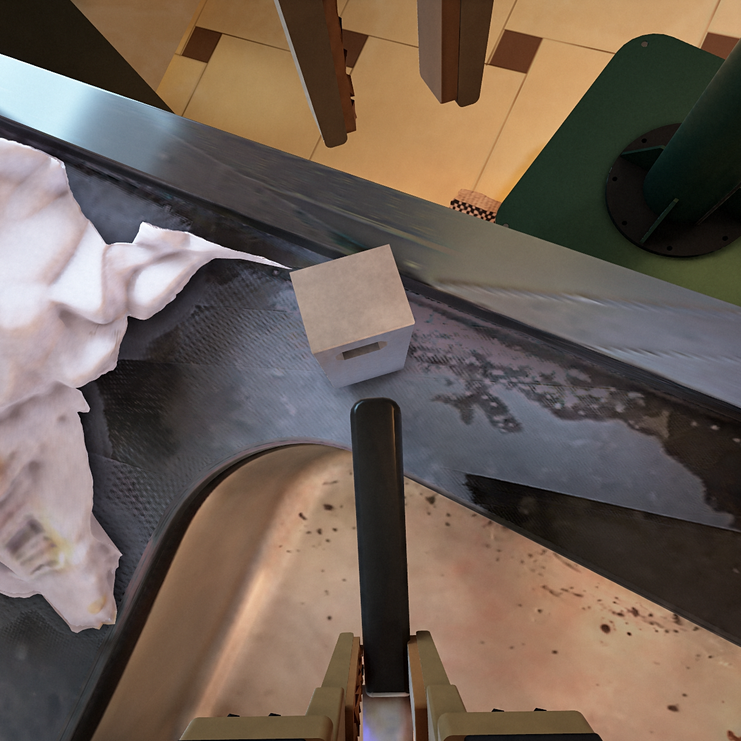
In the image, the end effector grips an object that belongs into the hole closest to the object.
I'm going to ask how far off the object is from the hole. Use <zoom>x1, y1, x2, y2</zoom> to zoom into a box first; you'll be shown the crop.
<zoom>220, 280, 500, 560</zoom>
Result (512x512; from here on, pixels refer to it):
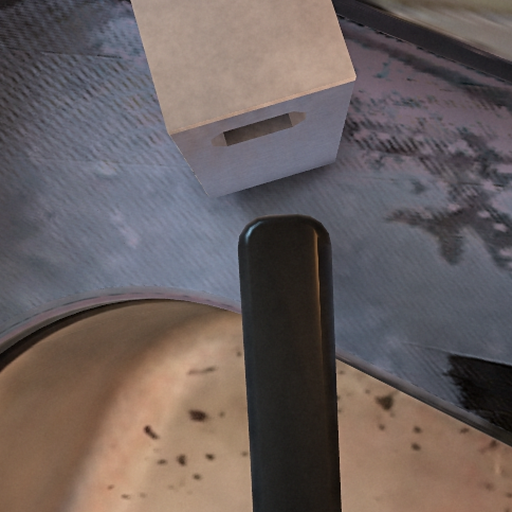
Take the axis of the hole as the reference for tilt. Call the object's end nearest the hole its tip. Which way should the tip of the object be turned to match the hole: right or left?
Left
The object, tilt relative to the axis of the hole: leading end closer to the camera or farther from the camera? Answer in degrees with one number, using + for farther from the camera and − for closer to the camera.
4.1
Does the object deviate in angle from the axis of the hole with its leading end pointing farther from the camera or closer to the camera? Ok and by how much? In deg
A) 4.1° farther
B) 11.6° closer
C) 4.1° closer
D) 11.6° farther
A
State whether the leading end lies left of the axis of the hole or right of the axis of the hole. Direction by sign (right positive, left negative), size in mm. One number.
-0.5
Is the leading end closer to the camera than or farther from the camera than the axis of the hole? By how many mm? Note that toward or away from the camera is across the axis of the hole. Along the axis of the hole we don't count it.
Farther, 0.5 mm
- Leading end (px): (282, 216)
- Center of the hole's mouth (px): (258, 129)
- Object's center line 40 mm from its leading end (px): (292, 434)
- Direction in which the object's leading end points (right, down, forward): [-0.04, -0.97, 0.26]
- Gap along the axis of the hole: 17.7 mm
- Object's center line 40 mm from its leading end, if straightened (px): (345, 424)
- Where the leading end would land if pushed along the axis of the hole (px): (256, 130)
